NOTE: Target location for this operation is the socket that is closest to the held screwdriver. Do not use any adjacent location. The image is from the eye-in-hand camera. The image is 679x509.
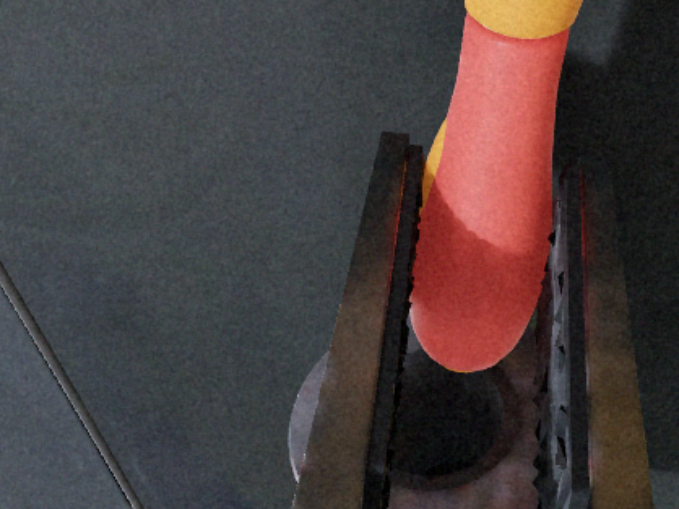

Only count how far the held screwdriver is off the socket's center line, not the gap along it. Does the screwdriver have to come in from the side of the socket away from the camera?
Yes
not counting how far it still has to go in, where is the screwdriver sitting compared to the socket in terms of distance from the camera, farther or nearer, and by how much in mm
farther, 1 mm
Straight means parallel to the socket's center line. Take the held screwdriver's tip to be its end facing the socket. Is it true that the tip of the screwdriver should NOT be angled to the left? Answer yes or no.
yes
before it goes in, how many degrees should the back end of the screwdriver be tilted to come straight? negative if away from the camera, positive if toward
+3°
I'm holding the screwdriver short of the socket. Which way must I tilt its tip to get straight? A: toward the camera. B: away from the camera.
B
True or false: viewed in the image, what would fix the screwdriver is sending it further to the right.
False
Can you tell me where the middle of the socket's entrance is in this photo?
(433, 414)
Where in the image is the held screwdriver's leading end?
(459, 359)
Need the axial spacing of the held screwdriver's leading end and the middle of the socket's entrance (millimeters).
12 mm
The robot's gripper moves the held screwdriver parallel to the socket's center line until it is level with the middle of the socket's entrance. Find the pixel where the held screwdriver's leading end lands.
(466, 401)
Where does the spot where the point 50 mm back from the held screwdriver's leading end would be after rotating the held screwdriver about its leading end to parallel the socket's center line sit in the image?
(420, 123)
